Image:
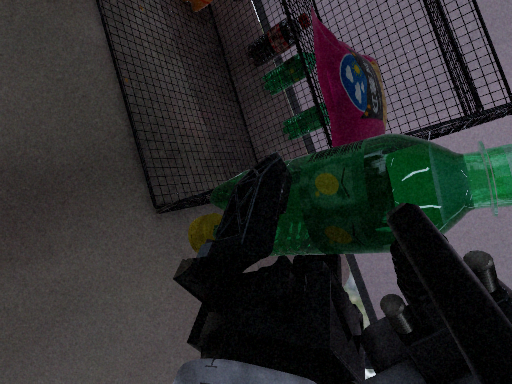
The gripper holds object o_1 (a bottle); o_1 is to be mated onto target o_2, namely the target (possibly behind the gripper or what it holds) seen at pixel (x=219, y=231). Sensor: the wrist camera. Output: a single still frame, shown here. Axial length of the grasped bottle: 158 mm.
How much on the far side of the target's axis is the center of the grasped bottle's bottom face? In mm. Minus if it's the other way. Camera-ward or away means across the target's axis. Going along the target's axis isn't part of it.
4.7
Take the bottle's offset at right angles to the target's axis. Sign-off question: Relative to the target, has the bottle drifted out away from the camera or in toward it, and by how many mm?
Out away from the camera, 4.7 mm
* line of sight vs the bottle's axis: 49°
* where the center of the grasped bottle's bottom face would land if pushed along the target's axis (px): (220, 220)
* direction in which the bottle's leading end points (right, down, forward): [-0.80, 0.16, 0.58]
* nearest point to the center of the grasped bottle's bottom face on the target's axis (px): (232, 228)
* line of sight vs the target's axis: 47°
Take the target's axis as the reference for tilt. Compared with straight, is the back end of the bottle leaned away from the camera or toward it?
Toward the camera
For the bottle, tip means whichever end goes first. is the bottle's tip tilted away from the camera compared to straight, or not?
yes
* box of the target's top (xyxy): [204, 213, 232, 251]
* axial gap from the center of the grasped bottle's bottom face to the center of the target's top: 13.0 mm
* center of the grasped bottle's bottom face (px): (233, 216)
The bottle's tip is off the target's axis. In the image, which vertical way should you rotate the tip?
Down
